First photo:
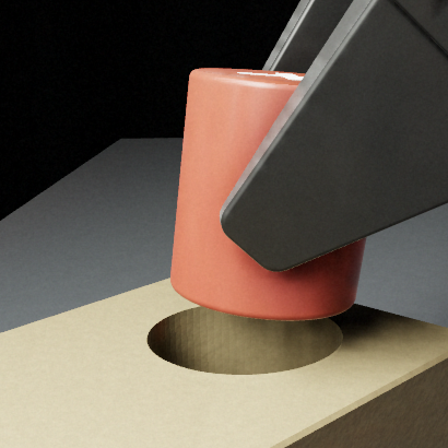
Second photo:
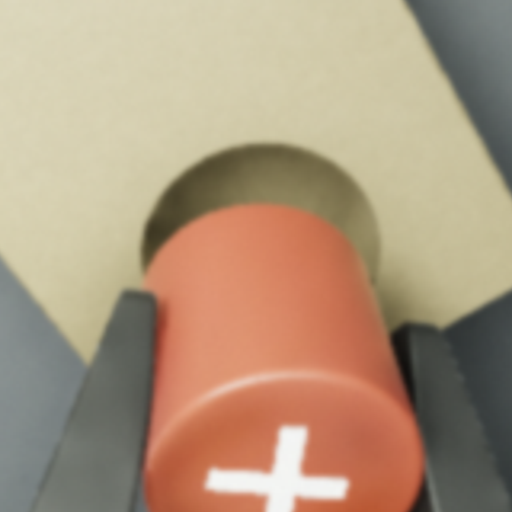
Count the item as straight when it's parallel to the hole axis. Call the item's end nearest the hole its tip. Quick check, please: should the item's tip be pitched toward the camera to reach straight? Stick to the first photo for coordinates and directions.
No
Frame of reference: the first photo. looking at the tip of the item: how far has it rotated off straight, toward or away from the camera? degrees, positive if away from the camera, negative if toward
-2°
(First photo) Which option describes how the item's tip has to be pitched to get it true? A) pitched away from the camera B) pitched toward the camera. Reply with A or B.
A
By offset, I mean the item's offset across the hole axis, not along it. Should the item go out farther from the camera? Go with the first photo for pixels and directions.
Yes
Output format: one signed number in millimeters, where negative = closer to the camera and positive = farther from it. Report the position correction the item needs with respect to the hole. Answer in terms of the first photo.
0.9
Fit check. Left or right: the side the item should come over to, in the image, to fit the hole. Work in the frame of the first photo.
Left
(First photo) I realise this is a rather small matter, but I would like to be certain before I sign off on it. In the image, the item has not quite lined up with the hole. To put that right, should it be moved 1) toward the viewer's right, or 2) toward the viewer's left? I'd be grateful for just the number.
2
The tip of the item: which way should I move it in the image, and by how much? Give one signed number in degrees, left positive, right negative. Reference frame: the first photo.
-7°
